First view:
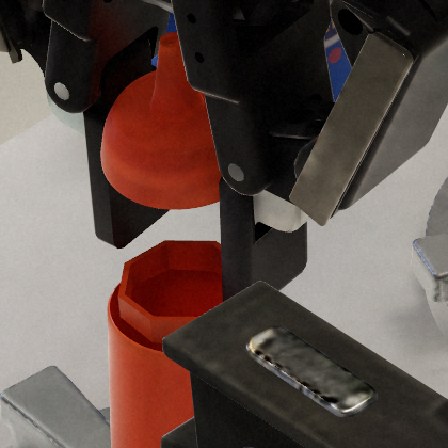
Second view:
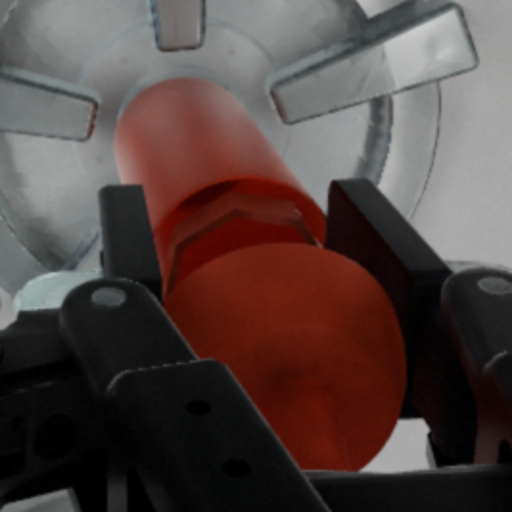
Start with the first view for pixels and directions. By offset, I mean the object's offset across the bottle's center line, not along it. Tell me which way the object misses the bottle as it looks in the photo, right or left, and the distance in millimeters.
Right, 2.7 millimeters
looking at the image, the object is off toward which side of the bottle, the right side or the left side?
the right side
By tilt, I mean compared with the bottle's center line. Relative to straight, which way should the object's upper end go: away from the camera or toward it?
Its upper end should go away from the camera.
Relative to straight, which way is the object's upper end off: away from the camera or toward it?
Its upper end is off toward the camera.
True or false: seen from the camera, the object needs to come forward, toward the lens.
True
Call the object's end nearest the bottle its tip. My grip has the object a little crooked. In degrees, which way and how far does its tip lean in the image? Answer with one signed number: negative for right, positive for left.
-3°
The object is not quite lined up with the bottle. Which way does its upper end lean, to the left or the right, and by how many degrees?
To the left, 3°
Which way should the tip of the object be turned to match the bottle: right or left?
Left
